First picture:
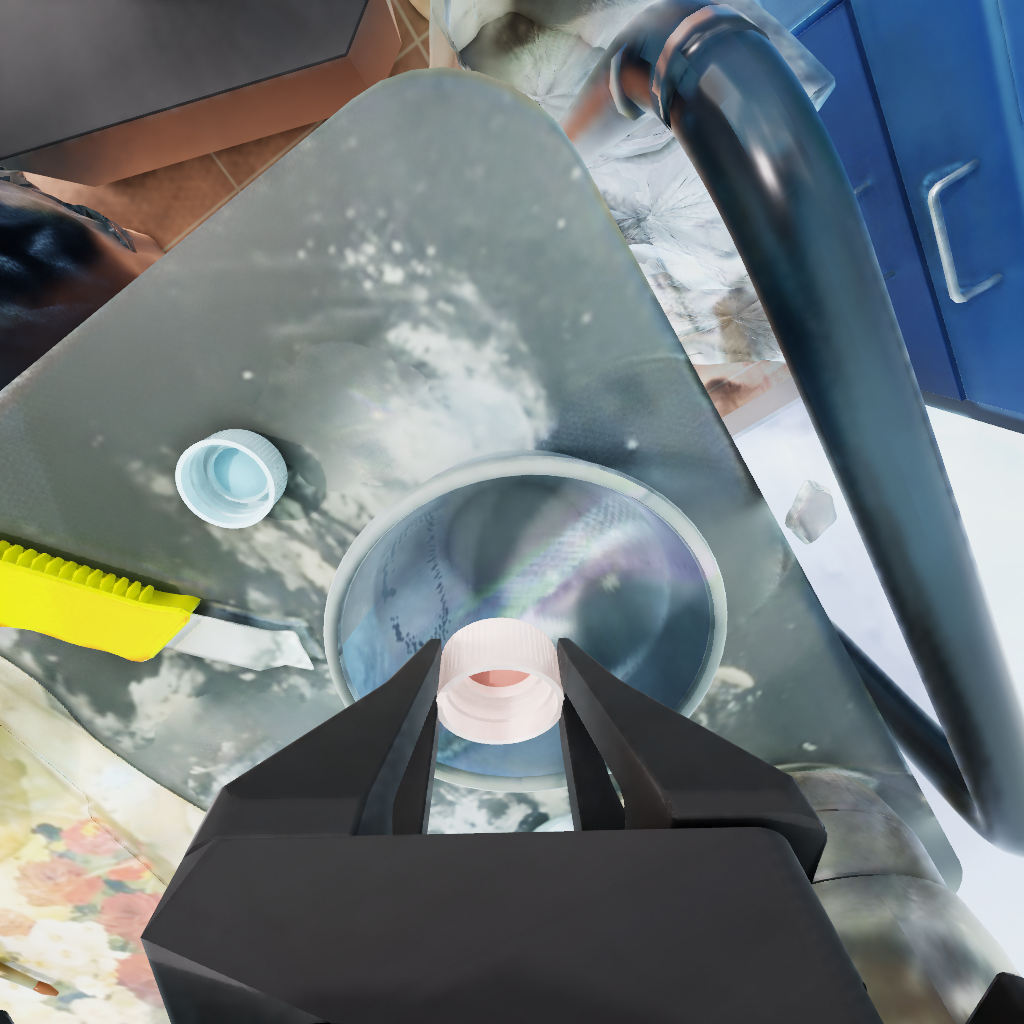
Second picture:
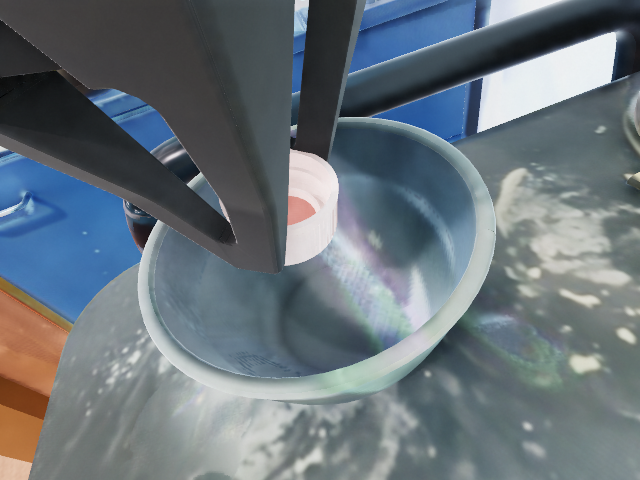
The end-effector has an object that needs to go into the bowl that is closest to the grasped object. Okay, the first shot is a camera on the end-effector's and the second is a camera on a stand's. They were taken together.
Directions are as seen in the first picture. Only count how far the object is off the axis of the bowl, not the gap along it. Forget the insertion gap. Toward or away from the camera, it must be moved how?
Away from the camera

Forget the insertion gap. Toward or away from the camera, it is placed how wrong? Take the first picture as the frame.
Too much toward the camera

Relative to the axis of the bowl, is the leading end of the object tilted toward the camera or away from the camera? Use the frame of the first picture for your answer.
toward

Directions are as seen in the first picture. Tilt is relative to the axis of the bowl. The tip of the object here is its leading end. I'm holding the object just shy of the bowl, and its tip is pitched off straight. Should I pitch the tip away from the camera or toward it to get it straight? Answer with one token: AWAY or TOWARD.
AWAY

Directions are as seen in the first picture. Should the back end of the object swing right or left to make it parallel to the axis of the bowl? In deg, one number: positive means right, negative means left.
1

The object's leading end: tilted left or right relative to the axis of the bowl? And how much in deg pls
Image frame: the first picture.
right, 1 degree

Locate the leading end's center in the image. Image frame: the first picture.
(499, 655)

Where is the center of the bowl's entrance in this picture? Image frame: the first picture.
(528, 652)

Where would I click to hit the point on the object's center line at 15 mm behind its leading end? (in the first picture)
(500, 703)

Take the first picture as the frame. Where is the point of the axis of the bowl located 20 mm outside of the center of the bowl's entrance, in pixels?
(534, 705)

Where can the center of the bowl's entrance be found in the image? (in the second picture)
(302, 213)

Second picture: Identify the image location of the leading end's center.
(285, 225)

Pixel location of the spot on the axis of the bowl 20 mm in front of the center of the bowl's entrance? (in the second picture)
(283, 162)

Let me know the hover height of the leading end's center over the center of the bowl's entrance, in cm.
0.3 cm

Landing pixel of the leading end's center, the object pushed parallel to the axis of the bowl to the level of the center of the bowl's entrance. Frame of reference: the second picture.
(288, 232)

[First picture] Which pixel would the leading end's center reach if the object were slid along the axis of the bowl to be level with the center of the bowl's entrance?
(498, 648)

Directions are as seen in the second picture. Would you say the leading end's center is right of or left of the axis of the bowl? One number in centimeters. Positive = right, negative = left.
-0.6

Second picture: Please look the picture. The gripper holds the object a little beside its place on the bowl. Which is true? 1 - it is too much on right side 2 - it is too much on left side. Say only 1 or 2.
2
